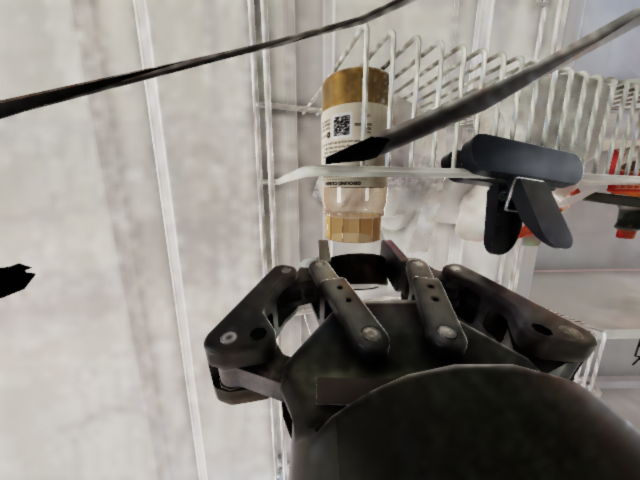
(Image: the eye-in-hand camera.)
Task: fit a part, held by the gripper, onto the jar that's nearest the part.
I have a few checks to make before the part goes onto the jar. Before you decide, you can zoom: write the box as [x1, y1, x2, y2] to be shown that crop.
[300, 200, 410, 310]
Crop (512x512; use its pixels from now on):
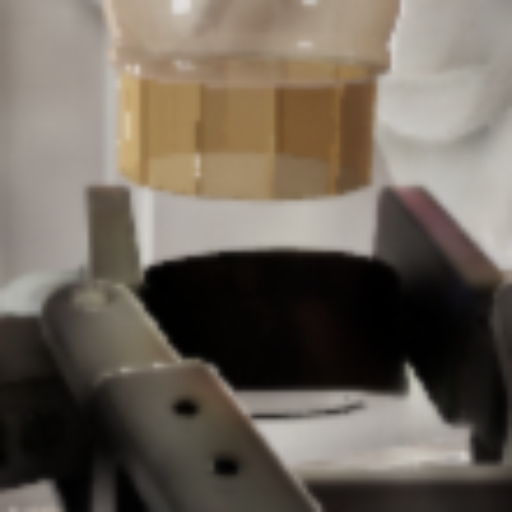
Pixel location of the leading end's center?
[256, 284]
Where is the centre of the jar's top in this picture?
[244, 173]
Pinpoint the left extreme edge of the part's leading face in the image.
[118, 288]
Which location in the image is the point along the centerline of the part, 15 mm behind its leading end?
[261, 377]
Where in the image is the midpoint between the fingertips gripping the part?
[249, 236]
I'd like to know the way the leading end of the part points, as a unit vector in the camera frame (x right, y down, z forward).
[0.00, -0.95, 0.32]
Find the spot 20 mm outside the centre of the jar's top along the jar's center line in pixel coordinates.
[240, 297]
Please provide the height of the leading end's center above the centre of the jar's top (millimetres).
18.7 mm
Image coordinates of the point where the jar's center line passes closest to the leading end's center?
[241, 289]
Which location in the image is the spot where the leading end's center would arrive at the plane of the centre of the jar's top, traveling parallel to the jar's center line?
[260, 170]
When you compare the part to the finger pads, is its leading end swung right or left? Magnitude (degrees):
Right, 1°
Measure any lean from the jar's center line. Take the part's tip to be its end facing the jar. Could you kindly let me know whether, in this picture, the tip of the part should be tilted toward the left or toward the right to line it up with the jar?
The tip should be tilted toward the right.
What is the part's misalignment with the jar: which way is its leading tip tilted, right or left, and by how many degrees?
Left, 5 degrees
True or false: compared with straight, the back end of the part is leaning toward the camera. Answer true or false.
true
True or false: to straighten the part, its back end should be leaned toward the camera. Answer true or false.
false
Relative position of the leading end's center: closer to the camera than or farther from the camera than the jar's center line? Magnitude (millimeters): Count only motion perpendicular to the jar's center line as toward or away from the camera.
Hard to tell from this view: probably between 4.0 mm closer and 12.0 mm farther. I'd look again from closer, or from another side.
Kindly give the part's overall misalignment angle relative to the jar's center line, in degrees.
31°
